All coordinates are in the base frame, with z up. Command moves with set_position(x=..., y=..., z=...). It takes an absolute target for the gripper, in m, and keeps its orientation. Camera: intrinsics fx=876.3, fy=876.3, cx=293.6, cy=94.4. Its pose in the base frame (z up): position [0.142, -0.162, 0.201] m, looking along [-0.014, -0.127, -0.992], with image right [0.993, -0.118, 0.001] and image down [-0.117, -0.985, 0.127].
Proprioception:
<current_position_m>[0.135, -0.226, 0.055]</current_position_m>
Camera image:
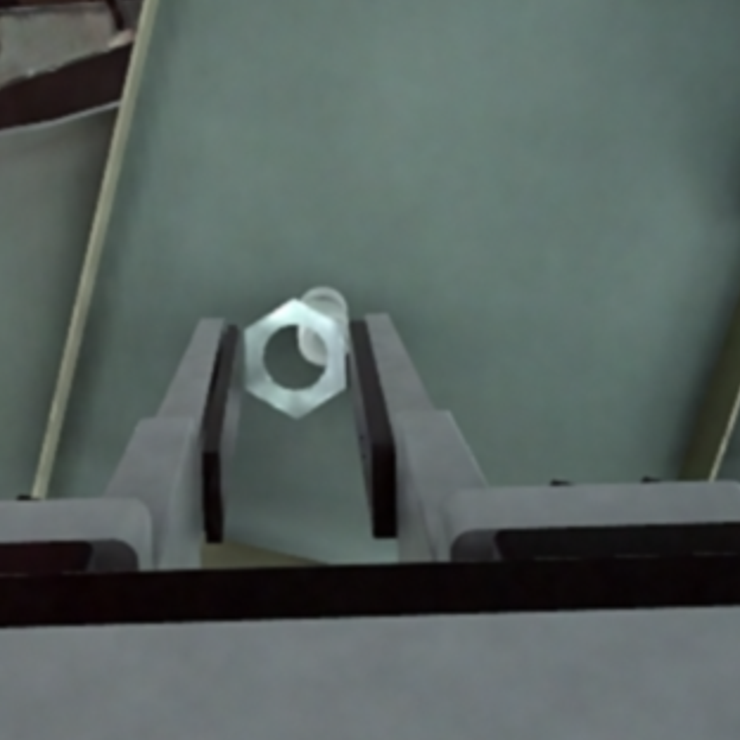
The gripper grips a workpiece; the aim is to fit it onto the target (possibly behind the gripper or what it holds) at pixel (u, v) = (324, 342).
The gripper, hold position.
set_position(x=0.135, y=-0.226, z=0.055)
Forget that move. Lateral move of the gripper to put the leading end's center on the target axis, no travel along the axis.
set_position(x=0.140, y=-0.236, z=0.055)
